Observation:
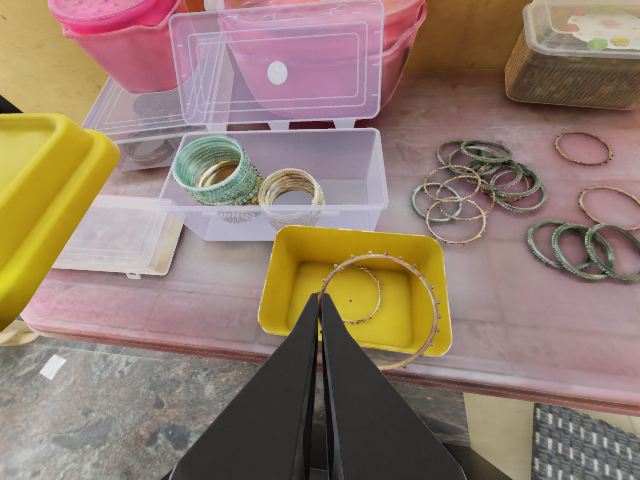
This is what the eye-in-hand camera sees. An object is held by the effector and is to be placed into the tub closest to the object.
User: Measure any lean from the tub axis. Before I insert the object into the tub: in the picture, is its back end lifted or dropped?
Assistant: Dropped
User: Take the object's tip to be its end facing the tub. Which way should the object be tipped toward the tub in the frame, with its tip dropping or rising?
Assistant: dropping
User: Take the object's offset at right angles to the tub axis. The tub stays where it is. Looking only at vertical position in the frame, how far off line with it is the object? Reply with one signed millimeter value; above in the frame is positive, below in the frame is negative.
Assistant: -28 mm
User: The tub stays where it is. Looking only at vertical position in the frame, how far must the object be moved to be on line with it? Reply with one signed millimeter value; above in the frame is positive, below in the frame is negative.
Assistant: +28 mm
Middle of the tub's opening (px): [352, 281]
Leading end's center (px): [374, 311]
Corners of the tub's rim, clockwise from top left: [280, 225], [439, 237], [451, 357], [255, 329]
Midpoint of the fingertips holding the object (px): [320, 302]
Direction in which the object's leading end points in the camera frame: [0.19, -0.05, 0.98]
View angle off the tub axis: 16.2°
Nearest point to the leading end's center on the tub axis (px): [355, 257]
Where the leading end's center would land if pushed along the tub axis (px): [366, 322]
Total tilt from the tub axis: 29.2°
